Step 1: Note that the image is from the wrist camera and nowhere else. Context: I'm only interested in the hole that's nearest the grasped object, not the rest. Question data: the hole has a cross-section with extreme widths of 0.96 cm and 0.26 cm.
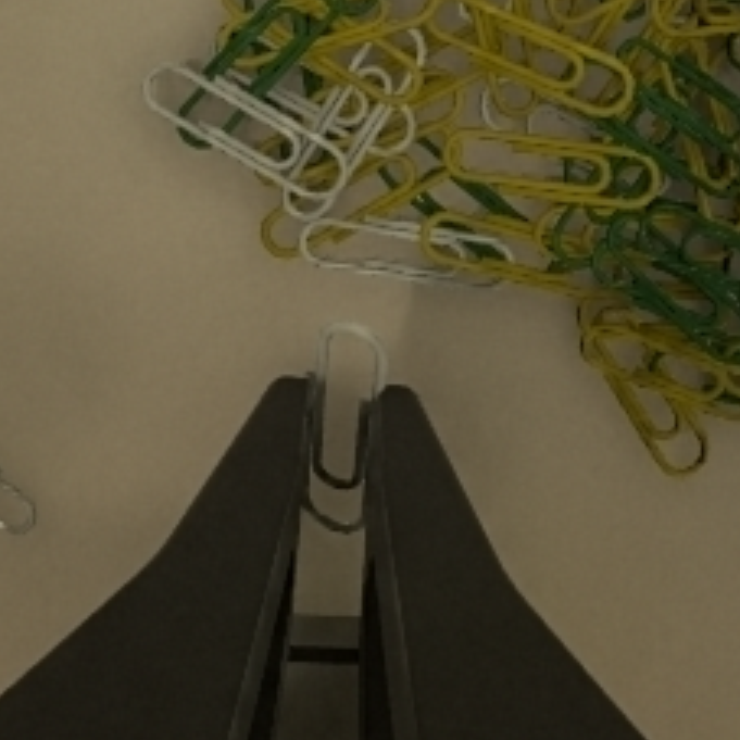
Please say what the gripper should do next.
Tilt the grasped object's back end 9.8° away from the camera, pivoting on its leading end. Turn it 24.9° counterclockwise, as seen from its back end. Move the grasped object 0.7 mm left and 3.7 mm toward the camera. Then push it straight in.

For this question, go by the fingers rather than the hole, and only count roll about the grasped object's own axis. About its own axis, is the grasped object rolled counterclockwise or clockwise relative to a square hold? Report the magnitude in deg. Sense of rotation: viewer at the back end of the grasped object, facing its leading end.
clockwise, 21.5°
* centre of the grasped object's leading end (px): (332, 528)
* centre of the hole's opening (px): (317, 654)
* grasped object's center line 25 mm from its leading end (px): (345, 355)
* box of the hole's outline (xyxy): [273, 645, 360, 664]
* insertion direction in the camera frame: [-0.07, 0.93, 0.36]
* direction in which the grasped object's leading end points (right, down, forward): [-0.07, 0.85, 0.52]
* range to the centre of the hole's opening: 13.2 cm
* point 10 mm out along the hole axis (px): (321, 592)
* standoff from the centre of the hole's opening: 15.8 mm
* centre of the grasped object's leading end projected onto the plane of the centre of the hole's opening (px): (324, 631)
